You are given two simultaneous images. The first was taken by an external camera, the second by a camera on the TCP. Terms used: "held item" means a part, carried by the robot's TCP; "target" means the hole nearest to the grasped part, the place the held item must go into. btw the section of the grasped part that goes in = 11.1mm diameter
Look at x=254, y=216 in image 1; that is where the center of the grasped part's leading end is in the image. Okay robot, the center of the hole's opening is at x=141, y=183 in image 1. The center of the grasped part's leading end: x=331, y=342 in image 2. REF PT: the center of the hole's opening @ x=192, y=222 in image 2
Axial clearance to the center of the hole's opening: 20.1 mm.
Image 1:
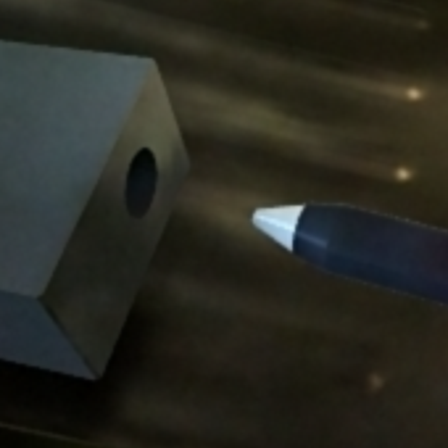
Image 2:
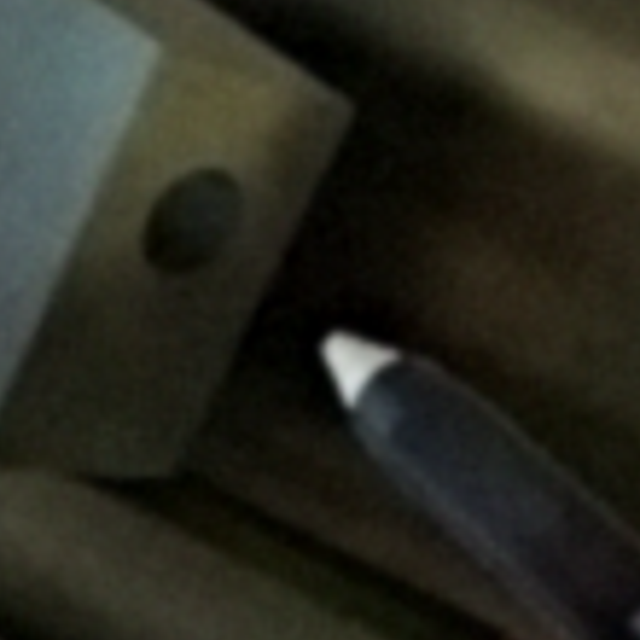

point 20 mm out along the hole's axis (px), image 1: x=255, y=201
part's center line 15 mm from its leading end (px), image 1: x=343, y=240
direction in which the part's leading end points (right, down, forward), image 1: [-0.93, -0.26, 0.27]
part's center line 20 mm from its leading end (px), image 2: x=470, y=468
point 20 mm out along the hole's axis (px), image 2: x=326, y=325
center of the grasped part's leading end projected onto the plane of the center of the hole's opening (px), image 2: x=198, y=239
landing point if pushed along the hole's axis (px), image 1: x=141, y=198
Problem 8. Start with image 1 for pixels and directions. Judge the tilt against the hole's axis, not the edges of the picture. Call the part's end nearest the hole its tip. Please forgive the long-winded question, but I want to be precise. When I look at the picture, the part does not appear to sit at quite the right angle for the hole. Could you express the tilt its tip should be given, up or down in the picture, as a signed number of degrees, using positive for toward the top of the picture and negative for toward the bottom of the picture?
-5°
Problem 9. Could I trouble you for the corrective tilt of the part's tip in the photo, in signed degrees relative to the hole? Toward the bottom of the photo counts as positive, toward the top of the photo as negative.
+5°
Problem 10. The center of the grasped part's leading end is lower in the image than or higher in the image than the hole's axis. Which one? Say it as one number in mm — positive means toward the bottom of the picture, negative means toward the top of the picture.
2.4
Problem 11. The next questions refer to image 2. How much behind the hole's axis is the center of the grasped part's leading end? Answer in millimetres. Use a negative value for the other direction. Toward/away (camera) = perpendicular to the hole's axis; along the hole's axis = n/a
2.2
